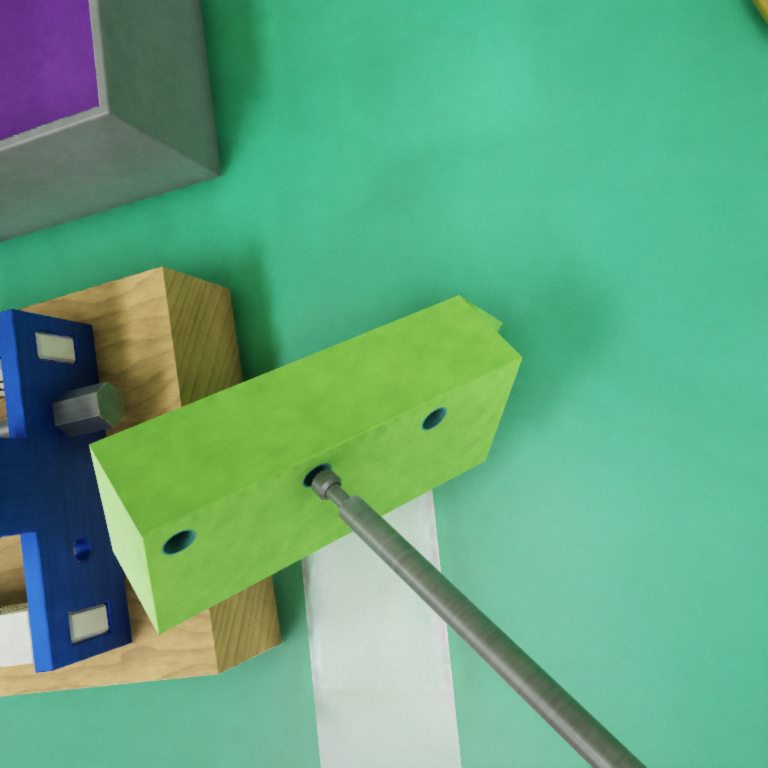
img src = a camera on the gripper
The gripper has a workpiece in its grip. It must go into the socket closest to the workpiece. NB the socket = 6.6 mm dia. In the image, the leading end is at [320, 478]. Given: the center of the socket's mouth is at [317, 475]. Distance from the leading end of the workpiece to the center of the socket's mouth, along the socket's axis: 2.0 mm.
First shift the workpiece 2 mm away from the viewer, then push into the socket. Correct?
Not yet. Tilt the workpiece's rear end 8 degrees to the left and 7 degrees away from the viewer, pivoting on its leading end. Then make that move, and guide it straight in.
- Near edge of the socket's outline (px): [312, 469]
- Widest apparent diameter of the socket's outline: 31 px
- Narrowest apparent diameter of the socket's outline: 14 px
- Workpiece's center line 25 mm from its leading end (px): [397, 552]
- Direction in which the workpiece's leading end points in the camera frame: [-0.64, -0.51, 0.58]
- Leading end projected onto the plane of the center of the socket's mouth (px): [315, 472]
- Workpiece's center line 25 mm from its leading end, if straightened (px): [388, 569]
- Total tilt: 10 degrees
